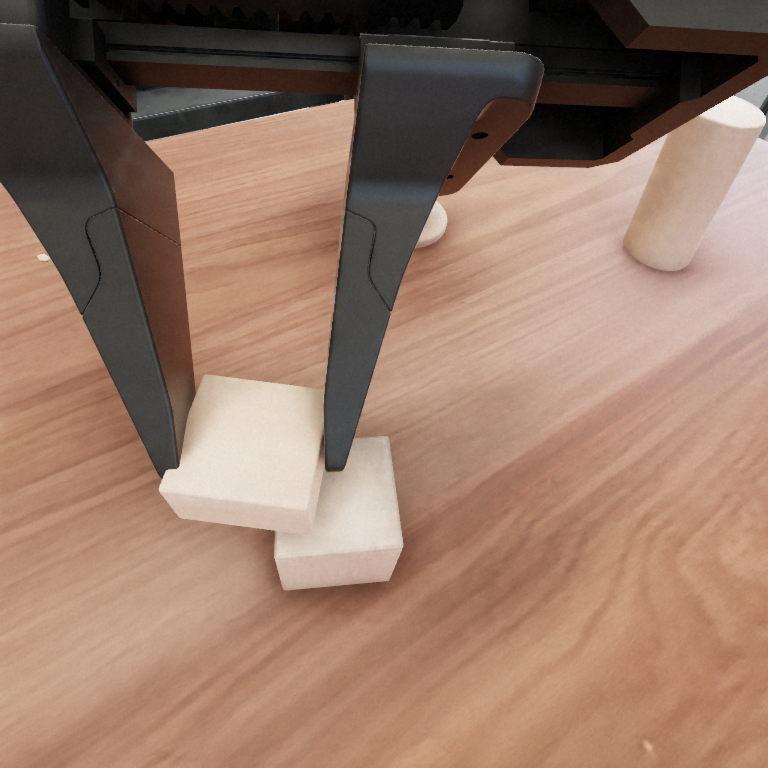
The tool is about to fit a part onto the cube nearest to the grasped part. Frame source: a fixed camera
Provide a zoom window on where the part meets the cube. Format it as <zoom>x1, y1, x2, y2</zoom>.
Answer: <zoom>40, 270, 460, 690</zoom>
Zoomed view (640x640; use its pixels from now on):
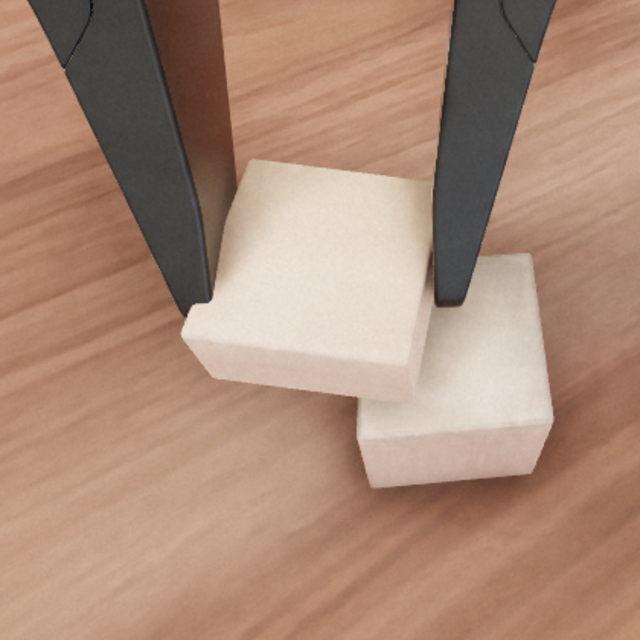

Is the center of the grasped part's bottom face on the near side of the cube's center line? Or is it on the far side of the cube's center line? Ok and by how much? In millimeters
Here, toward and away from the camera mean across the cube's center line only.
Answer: 7 mm to the far side
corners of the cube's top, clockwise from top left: [359, 259], [532, 250], [555, 423], [355, 440]
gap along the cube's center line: 4 mm
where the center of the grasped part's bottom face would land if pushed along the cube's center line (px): [339, 312]

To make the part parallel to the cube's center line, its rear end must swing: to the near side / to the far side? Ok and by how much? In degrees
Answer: 1° to the far side
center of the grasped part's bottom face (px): [336, 301]
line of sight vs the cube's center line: 24°

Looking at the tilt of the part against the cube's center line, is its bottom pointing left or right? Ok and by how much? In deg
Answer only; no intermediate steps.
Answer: 0°

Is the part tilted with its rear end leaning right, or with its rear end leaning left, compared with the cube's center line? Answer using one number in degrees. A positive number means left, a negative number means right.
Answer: 0

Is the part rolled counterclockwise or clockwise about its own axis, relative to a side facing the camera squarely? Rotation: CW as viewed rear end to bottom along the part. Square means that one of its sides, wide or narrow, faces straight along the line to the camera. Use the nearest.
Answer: clockwise
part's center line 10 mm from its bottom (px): [328, 270]

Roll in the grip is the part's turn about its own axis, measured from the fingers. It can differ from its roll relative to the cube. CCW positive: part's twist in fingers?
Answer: -11°
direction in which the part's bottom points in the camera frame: [-0.08, 0.58, 0.81]

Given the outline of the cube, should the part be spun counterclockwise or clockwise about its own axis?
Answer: counterclockwise

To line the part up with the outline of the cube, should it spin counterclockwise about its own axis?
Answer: yes
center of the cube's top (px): [452, 336]
